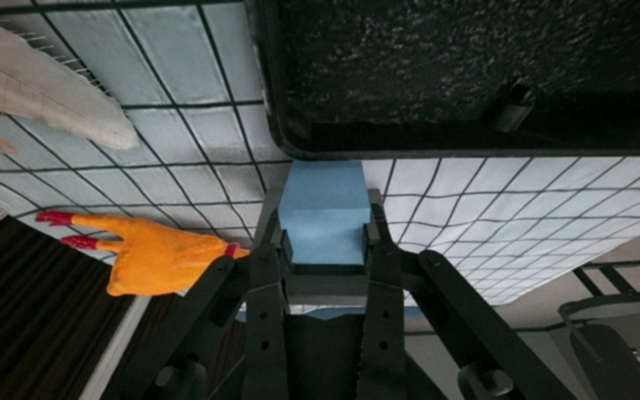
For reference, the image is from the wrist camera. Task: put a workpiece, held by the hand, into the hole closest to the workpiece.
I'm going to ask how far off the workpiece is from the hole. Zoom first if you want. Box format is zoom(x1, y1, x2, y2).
zoom(230, 160, 410, 340)
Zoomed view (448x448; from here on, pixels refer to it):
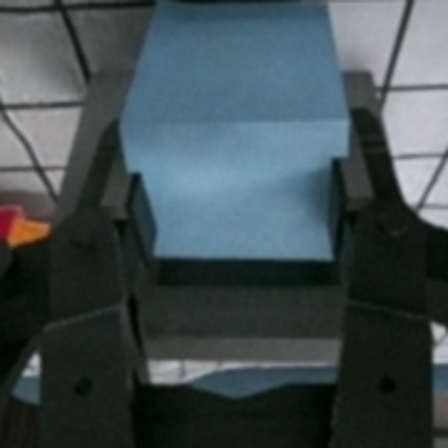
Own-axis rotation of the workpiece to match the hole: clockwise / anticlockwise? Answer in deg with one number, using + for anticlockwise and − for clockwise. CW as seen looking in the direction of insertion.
1
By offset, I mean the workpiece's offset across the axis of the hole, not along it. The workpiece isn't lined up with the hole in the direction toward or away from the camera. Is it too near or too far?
Too far
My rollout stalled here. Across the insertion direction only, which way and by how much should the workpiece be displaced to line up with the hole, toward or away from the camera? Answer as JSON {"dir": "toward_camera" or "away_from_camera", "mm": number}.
{"dir": "toward_camera", "mm": 2.7}
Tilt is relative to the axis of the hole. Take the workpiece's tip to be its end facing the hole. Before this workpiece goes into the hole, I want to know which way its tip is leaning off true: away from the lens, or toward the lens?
Toward the lens
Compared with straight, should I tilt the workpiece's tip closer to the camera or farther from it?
Farther from the camera.
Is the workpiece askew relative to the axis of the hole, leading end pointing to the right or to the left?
right
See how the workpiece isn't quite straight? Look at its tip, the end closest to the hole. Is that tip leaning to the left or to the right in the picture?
Right
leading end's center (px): (243, 182)
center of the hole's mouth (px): (244, 200)
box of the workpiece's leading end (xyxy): [143, 123, 341, 260]
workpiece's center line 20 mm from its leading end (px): (240, 133)
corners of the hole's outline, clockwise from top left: (167, 131), (322, 132), (342, 289), (148, 285)
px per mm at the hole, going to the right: 3.3
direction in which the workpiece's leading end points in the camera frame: [0.06, 0.76, 0.65]
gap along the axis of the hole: 6.0 mm
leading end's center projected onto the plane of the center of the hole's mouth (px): (243, 193)
